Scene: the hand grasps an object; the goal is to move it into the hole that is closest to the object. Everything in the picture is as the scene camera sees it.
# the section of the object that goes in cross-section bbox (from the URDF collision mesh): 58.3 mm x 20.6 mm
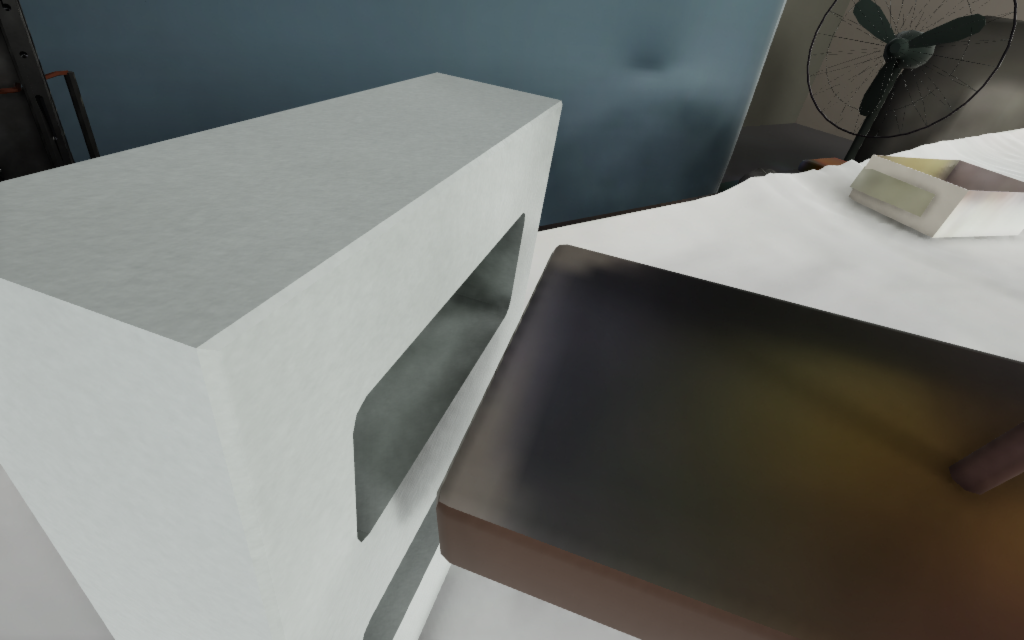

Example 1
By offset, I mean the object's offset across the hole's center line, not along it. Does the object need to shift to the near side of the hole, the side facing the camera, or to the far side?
near
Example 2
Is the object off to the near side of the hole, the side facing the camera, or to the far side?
far
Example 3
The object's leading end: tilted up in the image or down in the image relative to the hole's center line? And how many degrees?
1 degree down
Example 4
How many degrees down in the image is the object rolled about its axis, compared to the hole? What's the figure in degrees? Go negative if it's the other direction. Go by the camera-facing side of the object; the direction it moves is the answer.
12
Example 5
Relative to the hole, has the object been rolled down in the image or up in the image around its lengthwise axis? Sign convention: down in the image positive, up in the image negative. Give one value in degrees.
12
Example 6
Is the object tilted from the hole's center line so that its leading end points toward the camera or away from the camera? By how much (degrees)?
1 degree away
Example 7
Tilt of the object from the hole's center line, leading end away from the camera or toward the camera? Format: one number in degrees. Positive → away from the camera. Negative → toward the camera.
1
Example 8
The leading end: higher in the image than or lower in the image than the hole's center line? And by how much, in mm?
3.3 mm lower
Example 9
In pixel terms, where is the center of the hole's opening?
(461, 341)
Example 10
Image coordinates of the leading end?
(504, 376)
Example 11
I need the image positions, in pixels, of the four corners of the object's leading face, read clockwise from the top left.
(555, 239), (544, 309), (435, 559), (428, 500)
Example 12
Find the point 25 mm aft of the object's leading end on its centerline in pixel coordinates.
(647, 421)
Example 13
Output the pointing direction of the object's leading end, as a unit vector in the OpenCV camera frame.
[-0.94, -0.28, 0.19]
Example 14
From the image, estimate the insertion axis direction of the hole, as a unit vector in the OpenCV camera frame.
[-0.94, -0.29, 0.17]
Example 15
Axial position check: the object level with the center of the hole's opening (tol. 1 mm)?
No
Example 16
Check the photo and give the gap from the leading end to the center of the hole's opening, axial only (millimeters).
7.6
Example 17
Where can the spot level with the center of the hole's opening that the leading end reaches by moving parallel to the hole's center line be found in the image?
(464, 363)
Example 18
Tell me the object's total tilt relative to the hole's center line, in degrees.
1
